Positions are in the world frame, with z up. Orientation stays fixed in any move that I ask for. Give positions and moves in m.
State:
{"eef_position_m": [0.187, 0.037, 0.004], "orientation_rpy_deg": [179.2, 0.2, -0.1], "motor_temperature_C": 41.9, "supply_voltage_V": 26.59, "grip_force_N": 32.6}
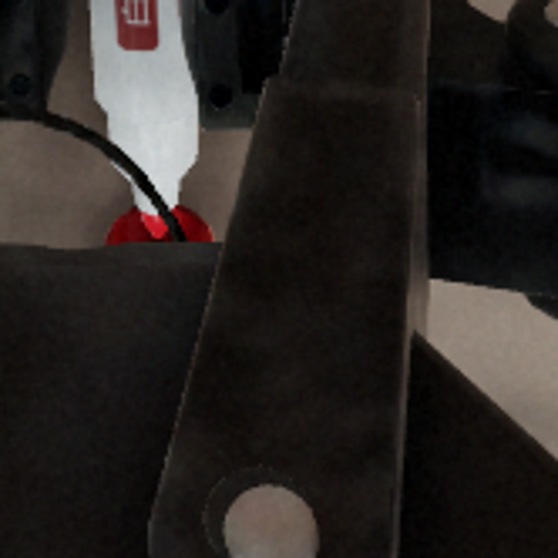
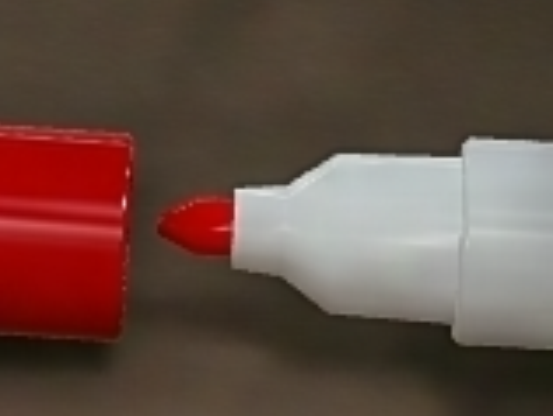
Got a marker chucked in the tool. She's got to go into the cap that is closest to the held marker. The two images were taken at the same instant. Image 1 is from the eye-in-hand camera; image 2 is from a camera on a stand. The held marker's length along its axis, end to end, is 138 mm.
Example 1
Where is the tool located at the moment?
[0.187, 0.037, 0.004]

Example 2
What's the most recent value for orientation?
[179.2, 0.2, -0.1]

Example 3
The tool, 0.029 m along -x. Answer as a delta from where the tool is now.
[-0.029, 0.000, 0.000]
